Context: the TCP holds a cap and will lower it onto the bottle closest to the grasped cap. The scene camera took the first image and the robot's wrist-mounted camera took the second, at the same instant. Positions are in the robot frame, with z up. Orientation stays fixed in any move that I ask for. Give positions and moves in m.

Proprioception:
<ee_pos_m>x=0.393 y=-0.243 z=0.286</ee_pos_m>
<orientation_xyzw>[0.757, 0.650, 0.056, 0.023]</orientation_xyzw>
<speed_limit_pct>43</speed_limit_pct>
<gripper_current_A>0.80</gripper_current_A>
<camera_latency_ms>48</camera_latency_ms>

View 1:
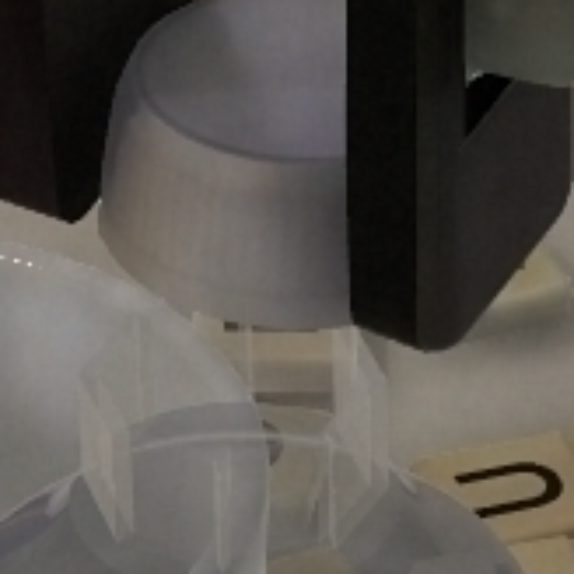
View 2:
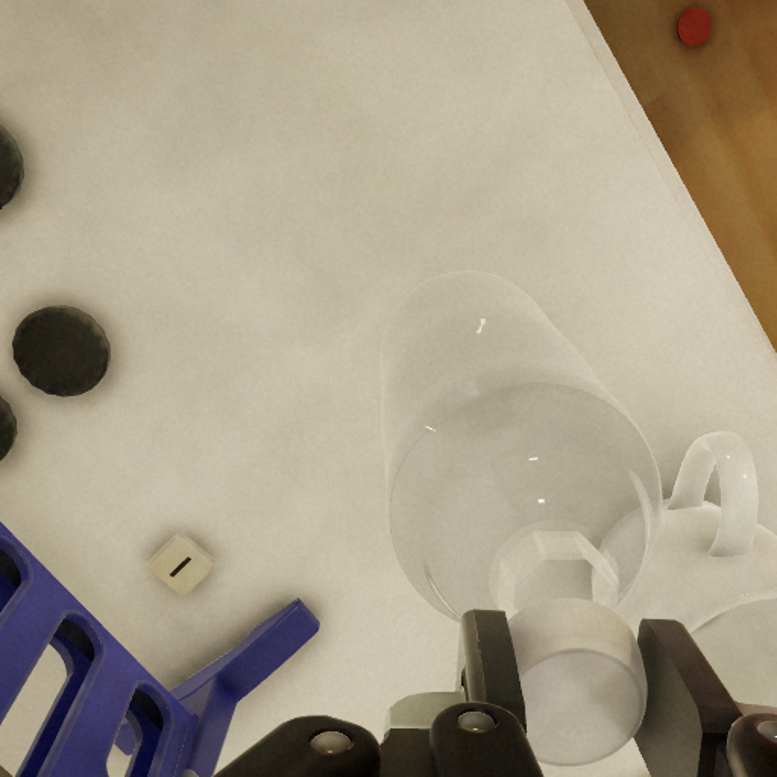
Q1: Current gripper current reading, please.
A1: 0.80 A

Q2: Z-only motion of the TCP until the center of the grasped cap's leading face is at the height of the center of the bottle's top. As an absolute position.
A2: x=0.393 y=-0.243 z=0.277
